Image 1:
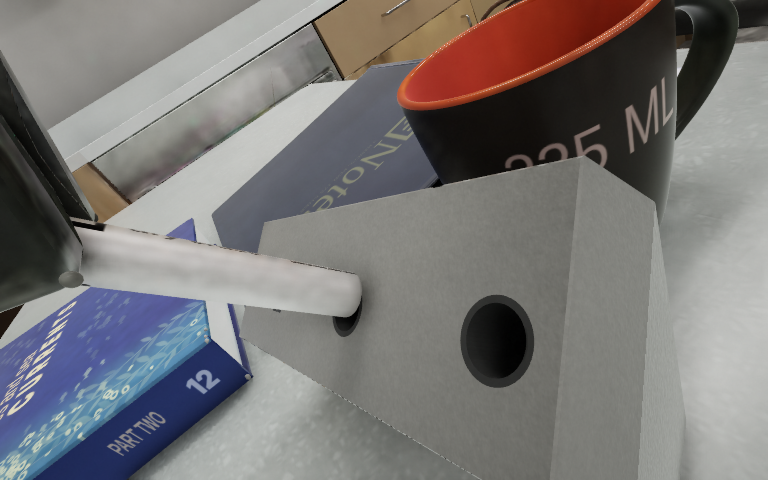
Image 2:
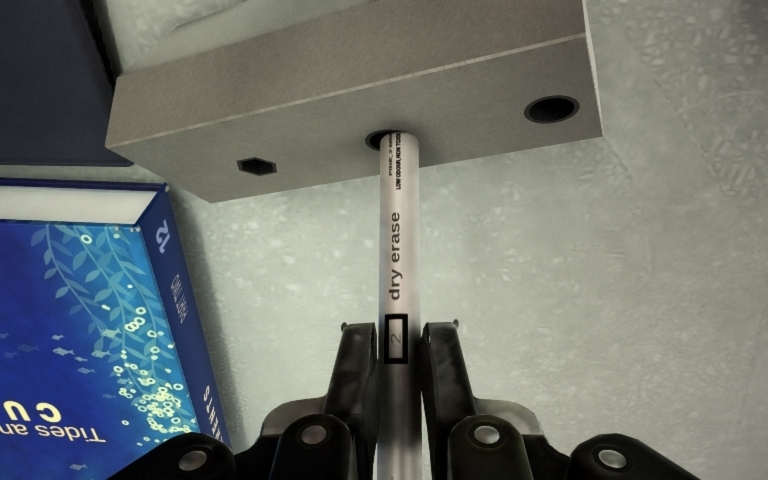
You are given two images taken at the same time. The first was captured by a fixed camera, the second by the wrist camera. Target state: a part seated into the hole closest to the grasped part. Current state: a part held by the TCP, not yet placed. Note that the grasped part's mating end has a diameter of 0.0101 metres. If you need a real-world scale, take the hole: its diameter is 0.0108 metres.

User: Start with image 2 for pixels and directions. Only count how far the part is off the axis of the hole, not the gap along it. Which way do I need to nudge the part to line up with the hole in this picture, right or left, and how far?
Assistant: Left, 3 mm
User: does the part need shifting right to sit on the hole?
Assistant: no
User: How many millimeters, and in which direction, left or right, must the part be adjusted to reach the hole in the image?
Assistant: 3 mm, left
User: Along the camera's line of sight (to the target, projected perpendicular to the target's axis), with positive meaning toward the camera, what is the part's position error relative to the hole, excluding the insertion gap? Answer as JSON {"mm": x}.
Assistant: {"mm": 5}
